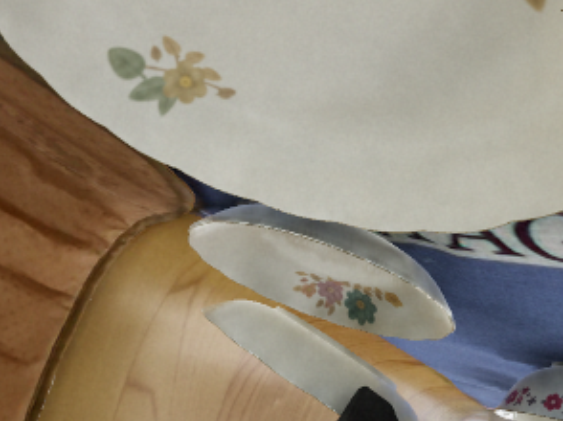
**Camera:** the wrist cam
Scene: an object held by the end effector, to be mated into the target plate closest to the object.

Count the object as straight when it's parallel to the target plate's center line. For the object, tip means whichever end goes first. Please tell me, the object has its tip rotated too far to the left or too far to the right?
Too far to the right.

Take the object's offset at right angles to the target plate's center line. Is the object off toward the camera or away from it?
away

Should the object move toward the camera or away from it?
toward

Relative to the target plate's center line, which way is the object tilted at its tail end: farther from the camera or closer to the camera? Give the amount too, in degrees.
farther, 4°

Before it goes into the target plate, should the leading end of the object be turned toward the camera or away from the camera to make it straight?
away
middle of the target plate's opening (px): (317, 290)
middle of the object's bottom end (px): (336, 347)
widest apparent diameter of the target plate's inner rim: 272 px
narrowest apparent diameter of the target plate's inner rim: 69 px
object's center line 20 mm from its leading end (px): (311, 385)
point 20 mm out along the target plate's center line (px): (300, 336)
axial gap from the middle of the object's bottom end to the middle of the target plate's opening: 0.0172 m
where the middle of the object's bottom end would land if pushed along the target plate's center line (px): (349, 310)
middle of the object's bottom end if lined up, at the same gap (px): (302, 330)
